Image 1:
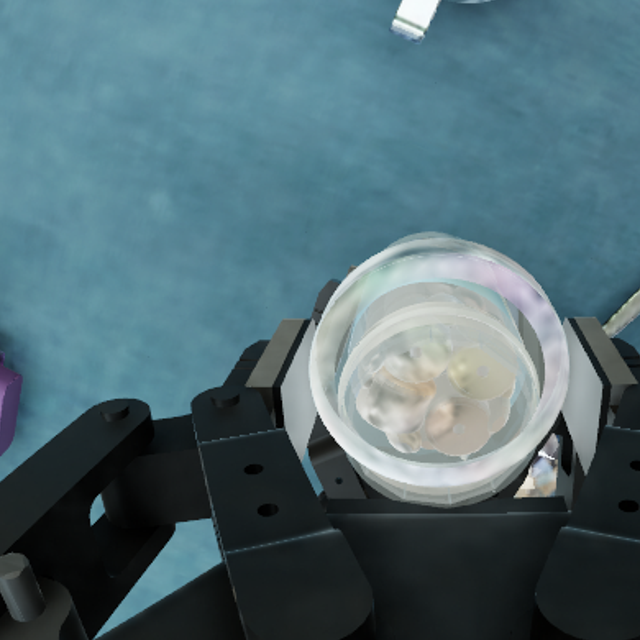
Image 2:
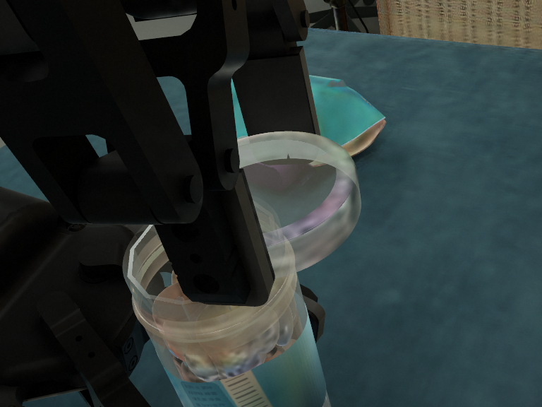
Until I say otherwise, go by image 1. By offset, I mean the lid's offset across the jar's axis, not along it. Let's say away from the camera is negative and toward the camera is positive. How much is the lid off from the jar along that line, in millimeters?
+24 mm
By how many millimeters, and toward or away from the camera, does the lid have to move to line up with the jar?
24 mm away from the camera.
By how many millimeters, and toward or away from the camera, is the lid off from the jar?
24 mm toward the camera.
